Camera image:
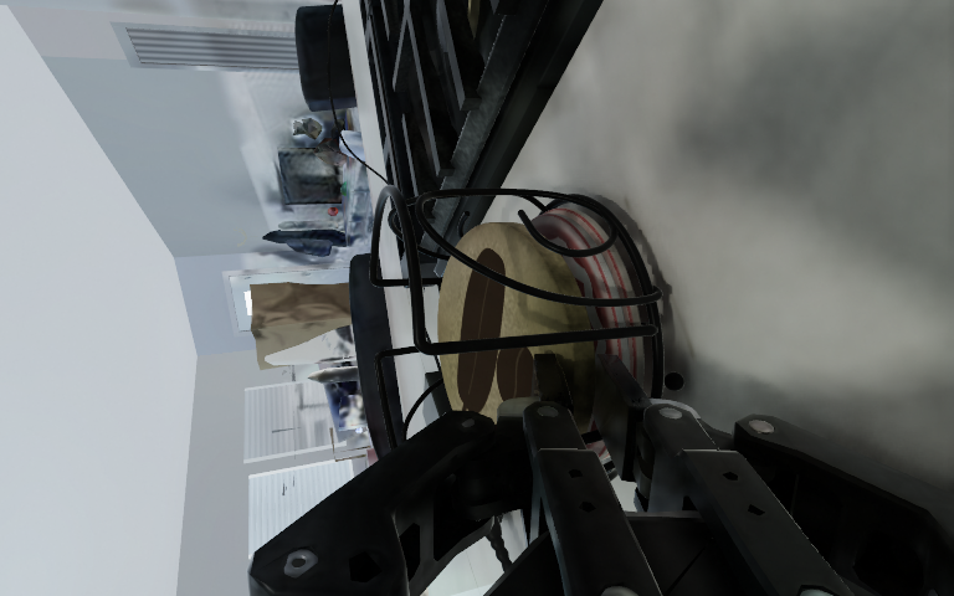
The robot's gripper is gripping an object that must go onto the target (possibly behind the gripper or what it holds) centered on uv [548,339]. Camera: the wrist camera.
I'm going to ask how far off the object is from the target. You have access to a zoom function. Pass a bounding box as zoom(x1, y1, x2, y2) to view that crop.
zoom(200, 56, 740, 596)
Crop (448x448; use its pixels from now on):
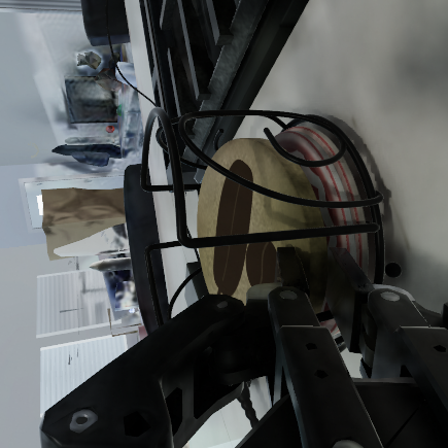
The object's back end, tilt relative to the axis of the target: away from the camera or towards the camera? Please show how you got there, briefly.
If it were straight, the object would be seen about 69° from end-on
It's seen about 58° from end-on
Its back end leans 69 - 58 = 11° towards the camera, so its leading end points away from the camera
So: Towards
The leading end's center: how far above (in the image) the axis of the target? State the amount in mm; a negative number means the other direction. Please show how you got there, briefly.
Leading end at (257, 242), target at (289, 235)
Gap along the axis ≈ 16.7 mm
Pushed straight on, it lands at (289, 238)
Its miss has a component of 2.9 px down in the image
Scale that way ≈ 2.04 px/mm
Offset = 2.9 / 2.04 = 1.4 mm
So: -1.4
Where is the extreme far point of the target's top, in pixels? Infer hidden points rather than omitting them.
(253, 240)
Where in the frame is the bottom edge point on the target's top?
(304, 340)
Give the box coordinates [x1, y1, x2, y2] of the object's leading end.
[211, 138, 328, 348]
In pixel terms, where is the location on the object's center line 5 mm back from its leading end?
(249, 243)
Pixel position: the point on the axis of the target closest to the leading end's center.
(257, 239)
